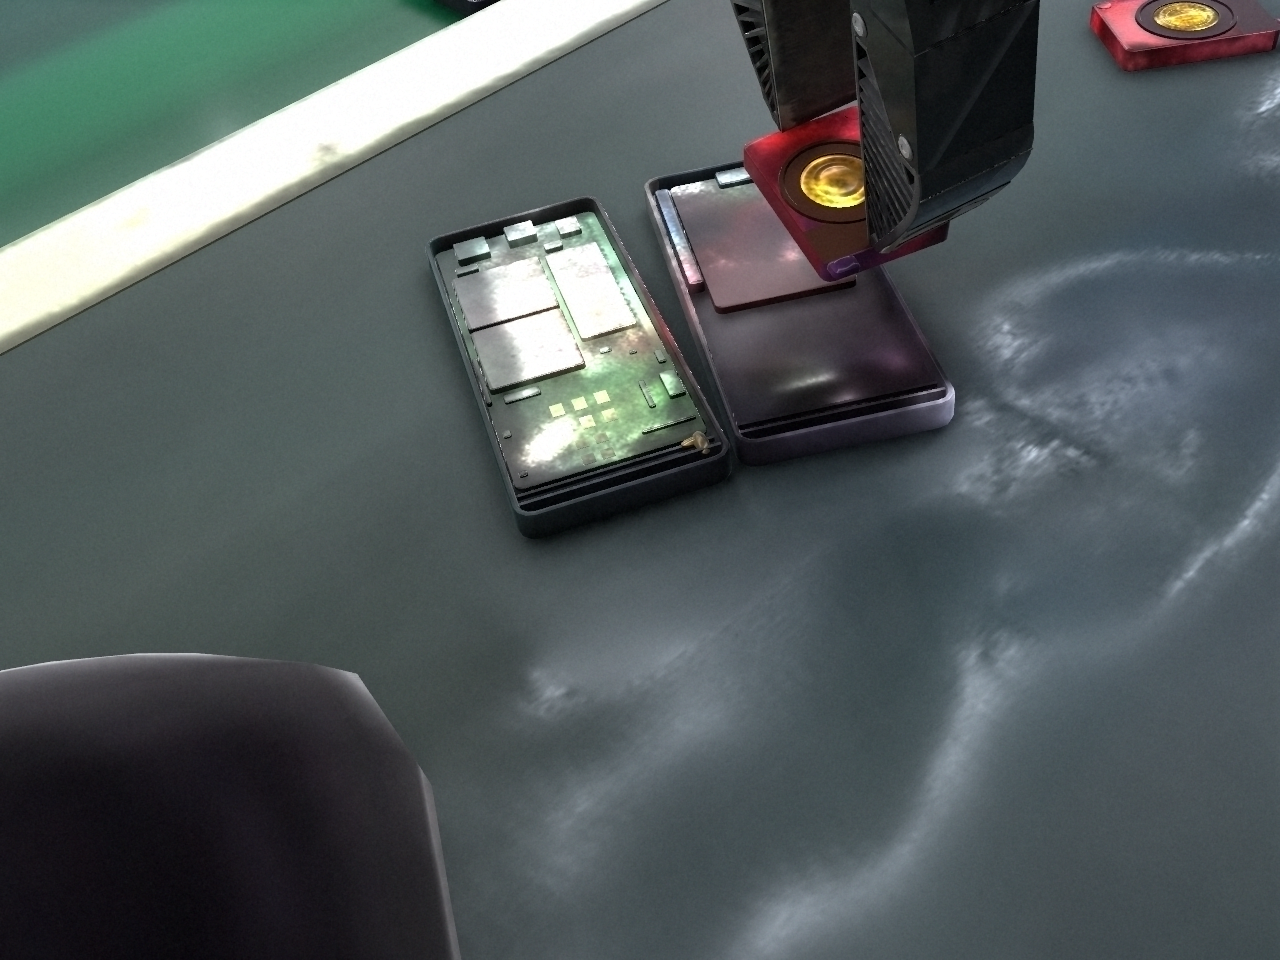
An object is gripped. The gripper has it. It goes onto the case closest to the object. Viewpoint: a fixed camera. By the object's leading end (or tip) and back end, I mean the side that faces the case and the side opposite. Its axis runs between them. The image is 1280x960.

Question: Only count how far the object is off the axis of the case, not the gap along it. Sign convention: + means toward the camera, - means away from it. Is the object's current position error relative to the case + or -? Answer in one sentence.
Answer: The error is -.

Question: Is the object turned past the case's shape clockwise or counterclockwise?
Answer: counterclockwise

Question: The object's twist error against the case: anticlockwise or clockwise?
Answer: The twist error is anticlockwise.

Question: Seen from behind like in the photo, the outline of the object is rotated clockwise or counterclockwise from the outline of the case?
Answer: counterclockwise

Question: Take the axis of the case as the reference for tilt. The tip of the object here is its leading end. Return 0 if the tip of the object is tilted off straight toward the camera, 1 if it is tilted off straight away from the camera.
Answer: 1

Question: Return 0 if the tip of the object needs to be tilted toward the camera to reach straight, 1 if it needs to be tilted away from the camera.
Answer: 0

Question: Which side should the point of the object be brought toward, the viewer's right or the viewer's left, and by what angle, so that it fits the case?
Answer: The viewer's right, 1.7°

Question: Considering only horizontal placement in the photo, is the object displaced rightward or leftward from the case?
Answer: It's displaced rightward.

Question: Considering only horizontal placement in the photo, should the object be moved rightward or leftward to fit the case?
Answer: It should be moved leftward.
